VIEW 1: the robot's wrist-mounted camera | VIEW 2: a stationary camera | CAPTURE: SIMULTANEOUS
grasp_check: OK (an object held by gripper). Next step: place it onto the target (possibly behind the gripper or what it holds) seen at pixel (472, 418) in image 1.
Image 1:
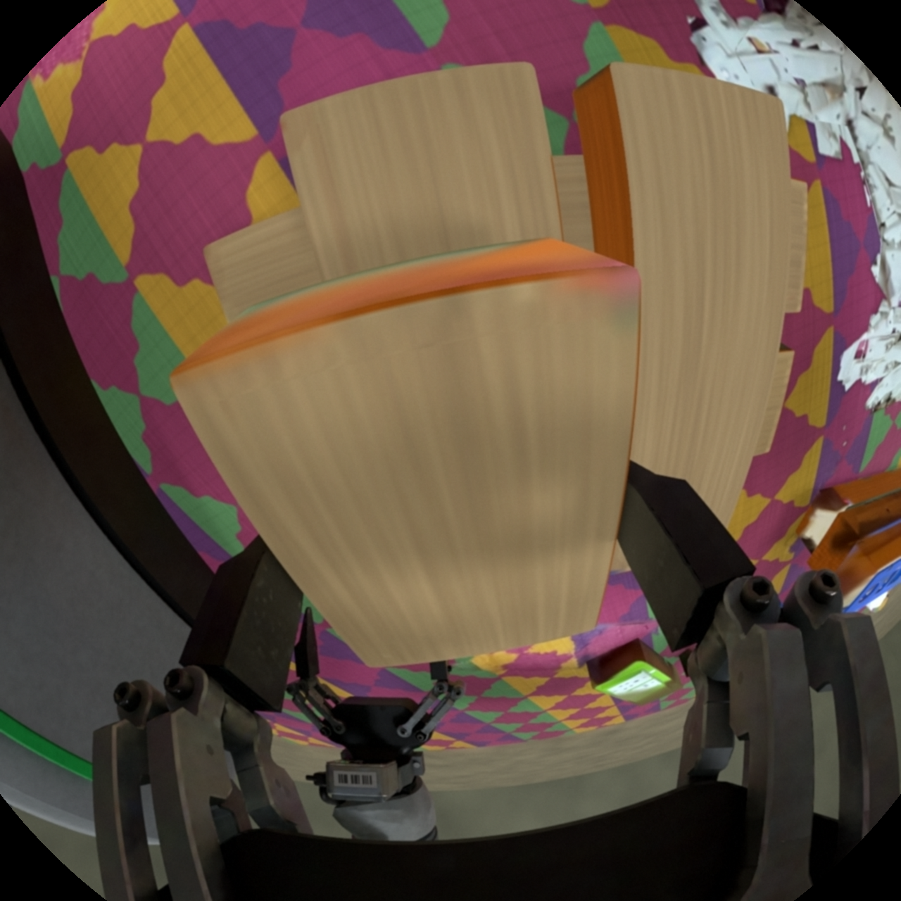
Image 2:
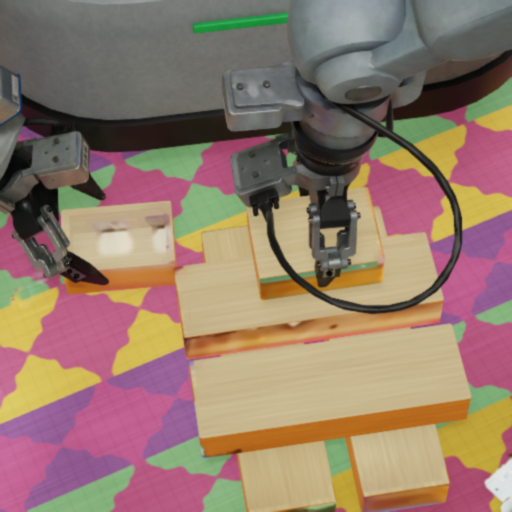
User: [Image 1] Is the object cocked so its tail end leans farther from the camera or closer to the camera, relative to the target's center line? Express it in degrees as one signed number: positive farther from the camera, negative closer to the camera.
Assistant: 1

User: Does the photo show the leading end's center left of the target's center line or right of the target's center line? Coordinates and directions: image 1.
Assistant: Left

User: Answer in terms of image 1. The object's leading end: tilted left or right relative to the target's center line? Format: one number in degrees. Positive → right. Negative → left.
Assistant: -3

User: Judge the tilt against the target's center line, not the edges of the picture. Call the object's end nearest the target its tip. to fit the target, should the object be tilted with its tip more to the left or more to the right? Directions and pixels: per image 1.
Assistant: right

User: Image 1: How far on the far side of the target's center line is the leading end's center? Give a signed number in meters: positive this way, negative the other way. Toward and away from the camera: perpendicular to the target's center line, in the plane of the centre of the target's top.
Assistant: -0.007

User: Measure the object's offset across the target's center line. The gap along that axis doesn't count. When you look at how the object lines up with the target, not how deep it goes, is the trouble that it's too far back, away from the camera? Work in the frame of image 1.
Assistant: No

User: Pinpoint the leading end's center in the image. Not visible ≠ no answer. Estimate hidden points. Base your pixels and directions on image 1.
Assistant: (440, 452)

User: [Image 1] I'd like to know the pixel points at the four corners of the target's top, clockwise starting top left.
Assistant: (276, 114), (534, 60), (570, 585), (436, 606)

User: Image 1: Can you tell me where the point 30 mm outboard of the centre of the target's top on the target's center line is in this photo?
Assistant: (479, 468)

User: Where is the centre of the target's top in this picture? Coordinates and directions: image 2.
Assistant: (307, 283)

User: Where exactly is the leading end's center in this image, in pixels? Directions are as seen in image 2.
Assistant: (314, 254)

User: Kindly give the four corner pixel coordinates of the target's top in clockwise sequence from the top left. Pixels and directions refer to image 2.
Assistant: (172, 266), (425, 230), (445, 300), (183, 338)

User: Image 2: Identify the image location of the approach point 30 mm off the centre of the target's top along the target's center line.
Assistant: (307, 265)

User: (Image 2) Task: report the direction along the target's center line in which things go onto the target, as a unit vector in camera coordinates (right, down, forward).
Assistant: [0.02, 0.56, 0.83]

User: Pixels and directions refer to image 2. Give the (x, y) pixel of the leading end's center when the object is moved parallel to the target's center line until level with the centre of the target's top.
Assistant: (314, 272)

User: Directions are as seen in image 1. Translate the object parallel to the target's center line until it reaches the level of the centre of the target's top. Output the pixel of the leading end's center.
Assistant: (440, 403)

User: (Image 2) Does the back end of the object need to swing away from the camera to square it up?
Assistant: Yes

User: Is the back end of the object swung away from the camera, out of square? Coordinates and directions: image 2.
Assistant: No
